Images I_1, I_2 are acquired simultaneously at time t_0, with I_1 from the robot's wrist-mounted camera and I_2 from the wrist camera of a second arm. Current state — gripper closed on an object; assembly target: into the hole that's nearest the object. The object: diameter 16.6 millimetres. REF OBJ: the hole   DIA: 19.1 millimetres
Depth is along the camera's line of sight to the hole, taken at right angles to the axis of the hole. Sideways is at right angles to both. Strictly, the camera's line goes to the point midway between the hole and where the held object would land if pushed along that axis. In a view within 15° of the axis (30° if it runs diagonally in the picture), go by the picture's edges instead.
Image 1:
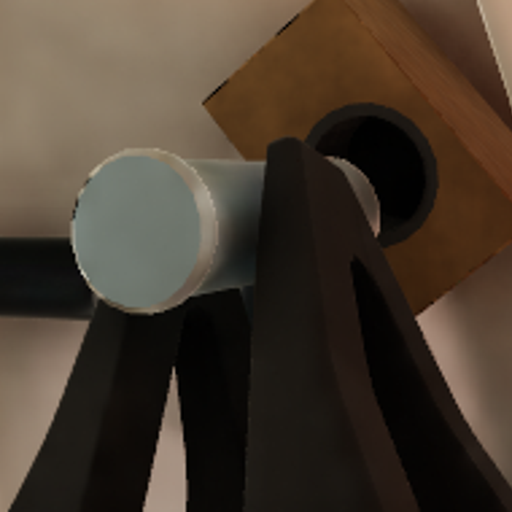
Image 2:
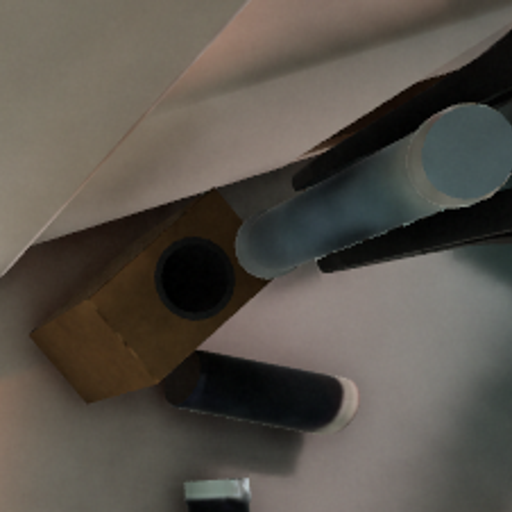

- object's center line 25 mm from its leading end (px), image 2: [349, 207]
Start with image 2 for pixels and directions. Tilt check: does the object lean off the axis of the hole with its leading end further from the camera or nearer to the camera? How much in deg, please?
8° further
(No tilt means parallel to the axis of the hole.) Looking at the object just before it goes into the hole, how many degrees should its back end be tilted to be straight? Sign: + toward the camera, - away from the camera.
-8°
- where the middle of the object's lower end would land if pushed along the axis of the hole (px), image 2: [205, 276]
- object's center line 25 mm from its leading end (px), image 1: [246, 221]
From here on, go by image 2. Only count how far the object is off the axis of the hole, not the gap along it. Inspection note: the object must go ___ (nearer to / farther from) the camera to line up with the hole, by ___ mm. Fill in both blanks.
Nearer to, 3.1 mm
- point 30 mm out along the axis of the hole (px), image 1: [303, 200]
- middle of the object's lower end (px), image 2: [268, 244]
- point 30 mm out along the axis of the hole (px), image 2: [281, 235]
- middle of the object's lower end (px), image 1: [326, 215]
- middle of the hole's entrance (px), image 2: [194, 278]
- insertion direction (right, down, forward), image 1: [0.38, 0.01, 0.92]
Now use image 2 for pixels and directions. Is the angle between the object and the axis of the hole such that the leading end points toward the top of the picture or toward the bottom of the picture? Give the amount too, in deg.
1° up
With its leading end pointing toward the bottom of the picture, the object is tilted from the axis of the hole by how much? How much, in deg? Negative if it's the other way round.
-1
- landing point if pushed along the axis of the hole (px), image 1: [370, 195]
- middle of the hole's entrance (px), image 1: [366, 175]
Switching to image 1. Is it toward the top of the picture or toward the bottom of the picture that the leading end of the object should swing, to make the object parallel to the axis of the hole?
up
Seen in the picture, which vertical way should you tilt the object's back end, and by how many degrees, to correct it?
Down, 8°
